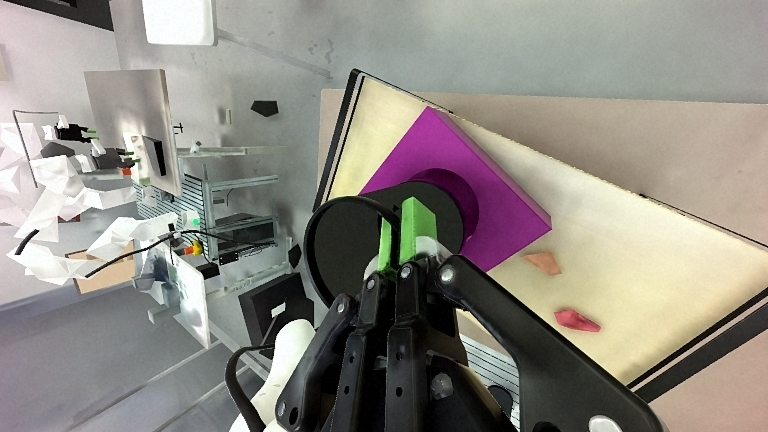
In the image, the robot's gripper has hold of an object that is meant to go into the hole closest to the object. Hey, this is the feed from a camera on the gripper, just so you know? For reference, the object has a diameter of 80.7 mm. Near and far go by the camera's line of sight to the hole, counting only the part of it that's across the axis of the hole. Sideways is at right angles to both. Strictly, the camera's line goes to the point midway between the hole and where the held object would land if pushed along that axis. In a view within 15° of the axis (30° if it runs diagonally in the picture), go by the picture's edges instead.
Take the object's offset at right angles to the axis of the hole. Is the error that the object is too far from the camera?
Yes
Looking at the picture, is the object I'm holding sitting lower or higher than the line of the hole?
lower
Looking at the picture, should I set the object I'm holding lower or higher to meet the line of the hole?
higher
